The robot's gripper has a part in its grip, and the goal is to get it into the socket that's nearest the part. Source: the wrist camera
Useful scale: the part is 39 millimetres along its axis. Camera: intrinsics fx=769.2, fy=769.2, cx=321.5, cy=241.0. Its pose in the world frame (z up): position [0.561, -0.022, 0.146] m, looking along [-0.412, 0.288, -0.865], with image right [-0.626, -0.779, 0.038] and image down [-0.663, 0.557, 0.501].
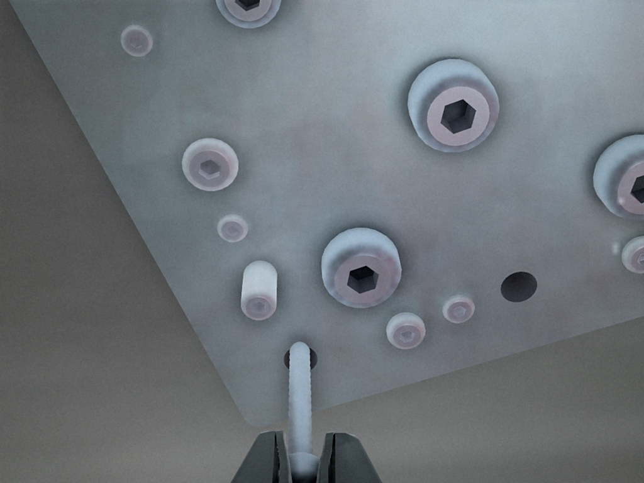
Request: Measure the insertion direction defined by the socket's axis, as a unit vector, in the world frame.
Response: [0.00, 0.00, -1.00]
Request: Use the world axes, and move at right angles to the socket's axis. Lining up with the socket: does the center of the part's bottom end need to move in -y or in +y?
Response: +y
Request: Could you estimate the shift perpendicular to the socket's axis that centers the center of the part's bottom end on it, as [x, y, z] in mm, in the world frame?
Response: [-2.8, 2.1, 0.0]
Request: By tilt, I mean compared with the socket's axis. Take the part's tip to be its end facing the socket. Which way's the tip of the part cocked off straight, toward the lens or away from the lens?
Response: Away
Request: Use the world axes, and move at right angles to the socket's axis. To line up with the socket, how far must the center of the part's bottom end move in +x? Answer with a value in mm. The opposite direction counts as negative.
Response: -3
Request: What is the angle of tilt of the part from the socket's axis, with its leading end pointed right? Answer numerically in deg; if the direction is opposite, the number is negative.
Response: 0
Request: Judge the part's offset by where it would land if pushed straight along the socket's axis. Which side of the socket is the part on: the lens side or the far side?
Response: the lens side
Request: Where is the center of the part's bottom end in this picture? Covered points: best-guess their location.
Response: (299, 349)
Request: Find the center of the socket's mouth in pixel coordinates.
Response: (300, 359)
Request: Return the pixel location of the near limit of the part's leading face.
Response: (299, 340)
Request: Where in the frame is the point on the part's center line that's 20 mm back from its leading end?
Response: (300, 414)
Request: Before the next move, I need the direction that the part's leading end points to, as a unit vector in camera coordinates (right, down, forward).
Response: [-0.03, -0.35, 0.94]
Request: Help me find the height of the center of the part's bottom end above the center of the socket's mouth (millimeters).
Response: 2
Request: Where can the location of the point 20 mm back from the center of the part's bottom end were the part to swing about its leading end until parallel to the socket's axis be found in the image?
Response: (301, 432)
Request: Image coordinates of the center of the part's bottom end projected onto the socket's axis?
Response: (300, 365)
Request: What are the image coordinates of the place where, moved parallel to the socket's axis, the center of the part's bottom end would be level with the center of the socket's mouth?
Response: (299, 343)
